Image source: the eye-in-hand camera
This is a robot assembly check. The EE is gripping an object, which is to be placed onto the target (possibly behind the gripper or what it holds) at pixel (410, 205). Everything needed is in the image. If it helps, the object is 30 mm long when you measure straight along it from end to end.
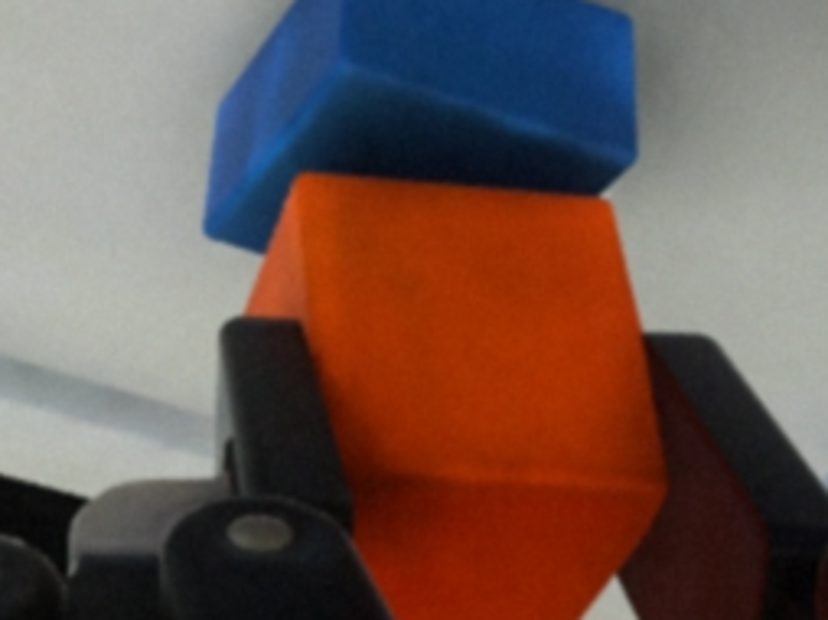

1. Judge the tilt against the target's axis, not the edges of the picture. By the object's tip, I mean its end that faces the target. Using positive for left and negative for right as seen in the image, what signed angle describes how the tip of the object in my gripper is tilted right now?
9°
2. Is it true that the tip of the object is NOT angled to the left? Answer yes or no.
no
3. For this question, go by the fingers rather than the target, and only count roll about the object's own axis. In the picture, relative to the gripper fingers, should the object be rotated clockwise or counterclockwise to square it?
It should be rotated counterclockwise.
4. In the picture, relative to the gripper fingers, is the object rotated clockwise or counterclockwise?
It's rotated clockwise.
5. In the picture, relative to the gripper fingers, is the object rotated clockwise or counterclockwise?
It's rotated clockwise.
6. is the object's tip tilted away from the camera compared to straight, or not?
yes
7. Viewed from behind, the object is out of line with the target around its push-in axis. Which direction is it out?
Counterclockwise
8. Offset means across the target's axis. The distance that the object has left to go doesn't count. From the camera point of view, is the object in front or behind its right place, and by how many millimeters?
Behind, 3 mm
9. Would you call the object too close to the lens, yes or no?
No
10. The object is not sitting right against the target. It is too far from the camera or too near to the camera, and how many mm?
Too far from the camera, by 3 mm.
